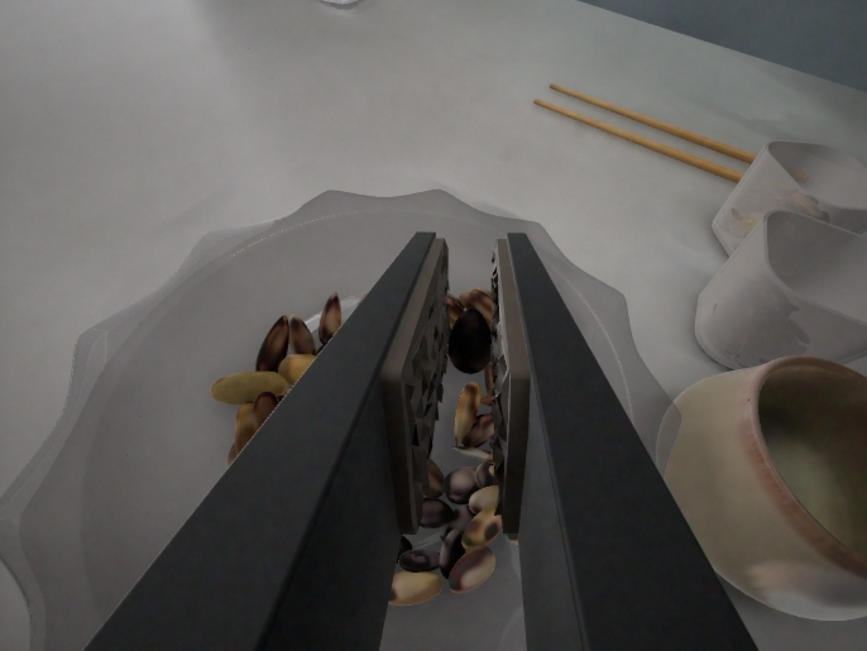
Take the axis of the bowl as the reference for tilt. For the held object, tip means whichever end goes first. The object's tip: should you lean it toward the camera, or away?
toward
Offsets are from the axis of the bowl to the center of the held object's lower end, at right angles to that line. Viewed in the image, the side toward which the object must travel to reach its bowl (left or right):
Left
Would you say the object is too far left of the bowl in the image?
No
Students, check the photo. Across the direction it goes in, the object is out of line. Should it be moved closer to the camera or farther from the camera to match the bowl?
Farther
